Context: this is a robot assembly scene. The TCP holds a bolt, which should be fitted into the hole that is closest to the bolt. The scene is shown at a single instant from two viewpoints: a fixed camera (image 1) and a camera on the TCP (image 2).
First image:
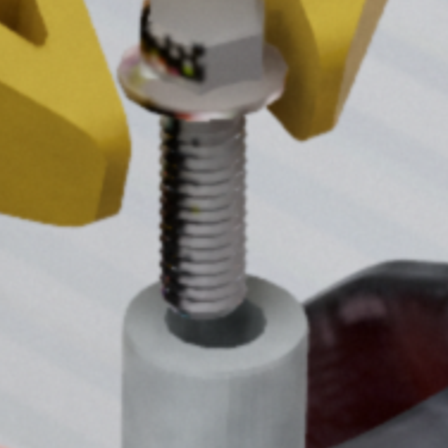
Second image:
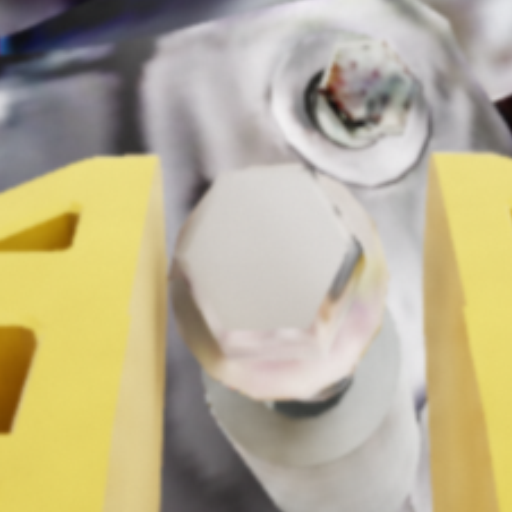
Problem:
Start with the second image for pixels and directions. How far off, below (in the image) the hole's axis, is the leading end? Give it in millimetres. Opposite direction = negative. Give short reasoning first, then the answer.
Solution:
Leading end at (312, 352), hole at (300, 357)
Gap along the axis ≈ 2.0 mm
Pushed straight in, it lands at (315, 358)
Its miss has a component of 1.7 px down in the image
Scale that way ≈ 13.93 px/mm
Offset = 1.7 / 13.93 = 0.1 mm
Answer: 0.1
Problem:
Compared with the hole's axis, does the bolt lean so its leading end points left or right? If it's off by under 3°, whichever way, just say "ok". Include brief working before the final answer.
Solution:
Leading end at (312, 352)
20 mm back along its center line: (283, 287)
If it were straight, that would be at (280, 270)
The difference has a component of 3.8 px right
At about 15.87 px/mm, that's 3.8 / 15.87 = 0.2 mm
Its top leans asin(0.2 / 20) = 1° that way, so its leading end points left
Answer: ok
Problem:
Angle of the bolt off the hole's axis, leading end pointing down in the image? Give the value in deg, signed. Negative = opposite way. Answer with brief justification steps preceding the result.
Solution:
Leading end at (312, 352)
20 mm back along its center line: (283, 287)
If it were straight, that would be at (280, 270)
The difference has a component of 16.5 px down in the image
At about 16.22 px/mm, that's 16.5 / 16.22 = 1.0 mm
Its top leans asin(1.0 / 20) = 3° that way, so its leading end points up in the image
Answer: -3
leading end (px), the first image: (203, 302)
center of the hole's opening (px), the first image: (215, 320)
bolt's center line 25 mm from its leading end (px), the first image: (198, 35)
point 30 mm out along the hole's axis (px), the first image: (222, 7)
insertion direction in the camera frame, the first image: [-0.03, 0.86, 0.52]
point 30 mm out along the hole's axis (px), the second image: (245, 228)
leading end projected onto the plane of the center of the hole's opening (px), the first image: (203, 322)
